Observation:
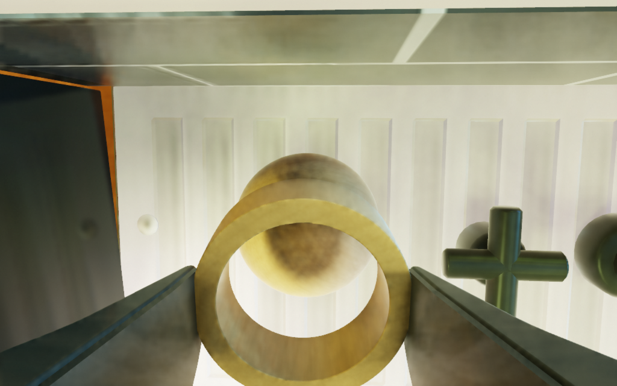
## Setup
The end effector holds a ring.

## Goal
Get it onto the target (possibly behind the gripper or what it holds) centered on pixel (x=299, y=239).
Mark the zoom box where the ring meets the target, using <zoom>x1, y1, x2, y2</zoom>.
<zoom>190, 96, 480, 386</zoom>
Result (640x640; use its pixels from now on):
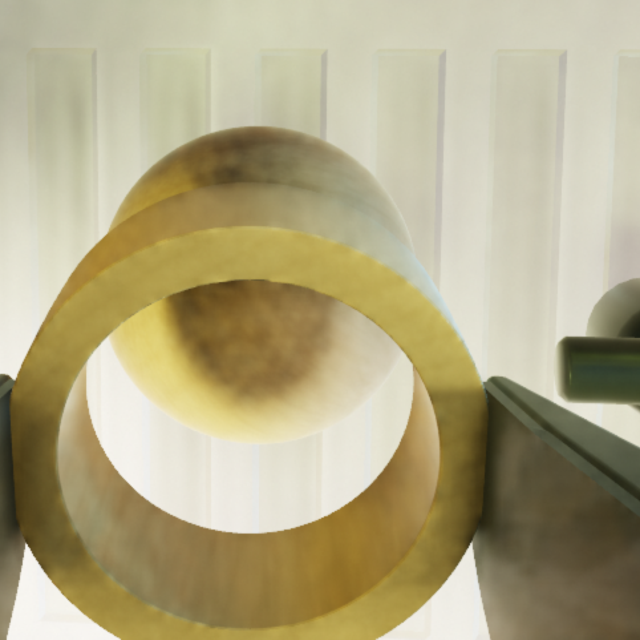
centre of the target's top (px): (241, 317)

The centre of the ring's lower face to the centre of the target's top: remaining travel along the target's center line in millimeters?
Unclear from nearly end-on: probably 10 to 23 mm. A look from the side would help.
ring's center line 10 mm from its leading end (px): (249, 433)
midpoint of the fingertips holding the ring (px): (238, 410)
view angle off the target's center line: 14°

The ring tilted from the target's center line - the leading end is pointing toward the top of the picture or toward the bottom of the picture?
up

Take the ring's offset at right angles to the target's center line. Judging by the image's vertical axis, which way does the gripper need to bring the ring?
Up
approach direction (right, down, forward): [0.09, -0.12, 0.99]
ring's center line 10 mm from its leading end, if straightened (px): (239, 419)

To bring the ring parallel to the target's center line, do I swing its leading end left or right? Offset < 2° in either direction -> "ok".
right

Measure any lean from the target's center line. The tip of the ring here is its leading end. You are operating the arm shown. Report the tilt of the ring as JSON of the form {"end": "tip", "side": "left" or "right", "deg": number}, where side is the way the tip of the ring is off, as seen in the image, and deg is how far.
{"end": "tip", "side": "left", "deg": 5}
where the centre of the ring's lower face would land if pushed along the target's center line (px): (262, 350)
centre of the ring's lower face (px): (249, 387)
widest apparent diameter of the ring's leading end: 421 px
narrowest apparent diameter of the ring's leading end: 388 px
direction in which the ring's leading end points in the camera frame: [-0.01, -0.25, 0.97]
